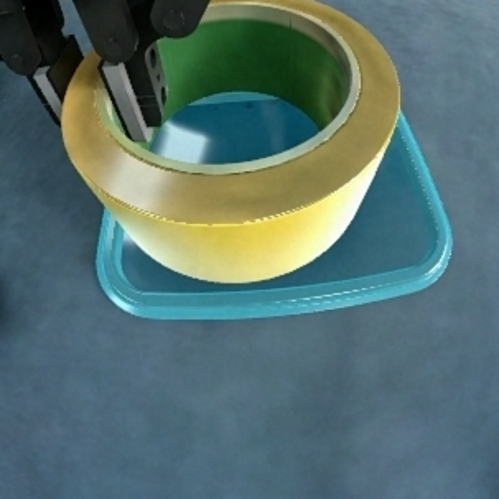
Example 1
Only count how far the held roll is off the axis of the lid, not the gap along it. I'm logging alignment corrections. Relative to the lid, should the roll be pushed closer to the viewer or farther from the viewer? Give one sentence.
It should be pushed closer to the viewer.
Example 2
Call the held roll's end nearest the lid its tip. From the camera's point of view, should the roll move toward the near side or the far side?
Toward the near side.
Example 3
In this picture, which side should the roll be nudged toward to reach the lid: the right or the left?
It should be nudged toward the right.
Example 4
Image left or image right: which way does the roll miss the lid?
Image left
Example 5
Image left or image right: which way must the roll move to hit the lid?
Image right
